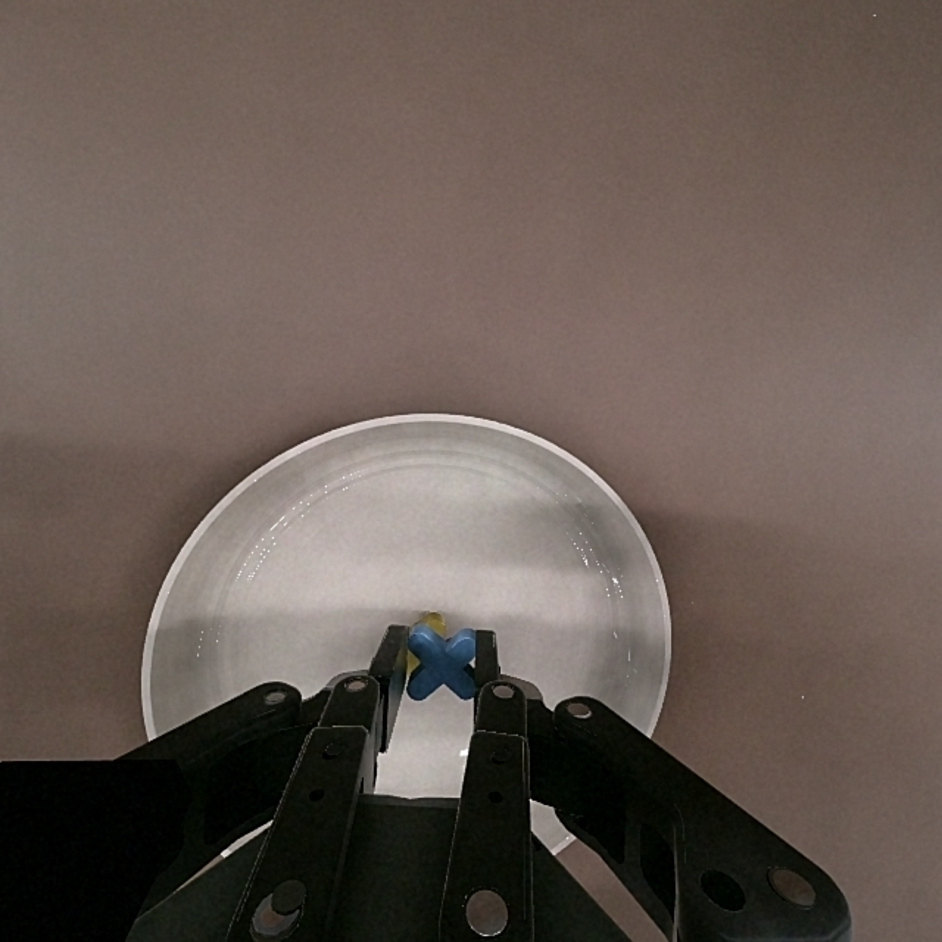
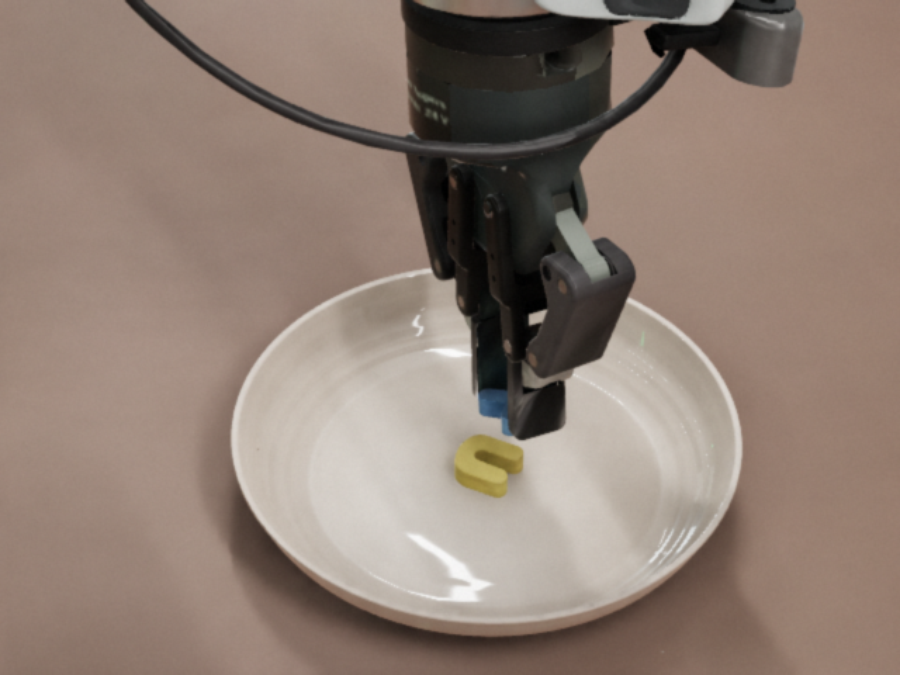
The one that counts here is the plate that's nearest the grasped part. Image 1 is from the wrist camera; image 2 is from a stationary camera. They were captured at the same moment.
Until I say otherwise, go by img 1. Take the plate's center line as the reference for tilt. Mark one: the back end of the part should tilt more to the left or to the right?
right

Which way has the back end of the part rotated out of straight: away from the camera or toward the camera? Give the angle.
Toward the camera, 3°

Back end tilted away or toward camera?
toward

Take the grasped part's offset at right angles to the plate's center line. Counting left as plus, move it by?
5.3 mm

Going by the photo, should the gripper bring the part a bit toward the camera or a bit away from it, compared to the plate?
A bit away from the camera, 11.1 mm.

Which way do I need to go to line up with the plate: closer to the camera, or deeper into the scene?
Deeper into the scene.

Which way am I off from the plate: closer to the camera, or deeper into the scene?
Closer to the camera.
